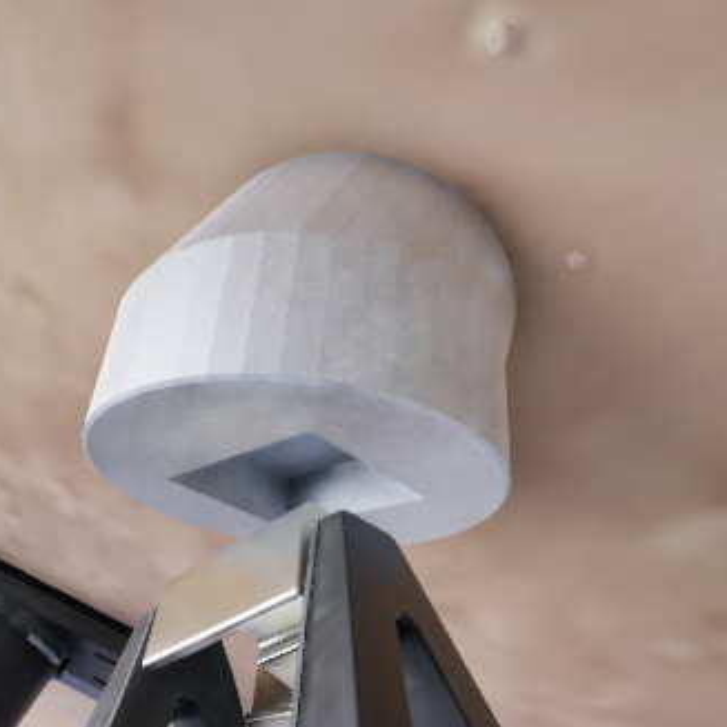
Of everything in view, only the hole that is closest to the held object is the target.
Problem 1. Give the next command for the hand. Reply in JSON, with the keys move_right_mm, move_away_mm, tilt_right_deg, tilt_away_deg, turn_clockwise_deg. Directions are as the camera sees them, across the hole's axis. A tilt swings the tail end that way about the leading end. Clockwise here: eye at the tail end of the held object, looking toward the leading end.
{"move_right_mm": -0.2, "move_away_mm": 2.6, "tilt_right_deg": -1, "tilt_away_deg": 23, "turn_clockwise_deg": 0}

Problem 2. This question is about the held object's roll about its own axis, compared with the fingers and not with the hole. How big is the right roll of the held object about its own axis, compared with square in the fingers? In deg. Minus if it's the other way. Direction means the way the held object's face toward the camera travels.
-1.9
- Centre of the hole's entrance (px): (293, 488)
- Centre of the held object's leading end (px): (284, 573)
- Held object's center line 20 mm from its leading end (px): (273, 685)
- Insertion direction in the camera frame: [0.10, -0.89, 0.44]
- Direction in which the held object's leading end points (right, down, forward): [0.05, -0.65, 0.76]
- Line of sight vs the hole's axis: 68.7 degrees
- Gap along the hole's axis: 16.7 mm
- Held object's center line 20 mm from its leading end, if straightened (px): (269, 699)
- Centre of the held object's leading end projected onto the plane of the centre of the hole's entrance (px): (295, 483)
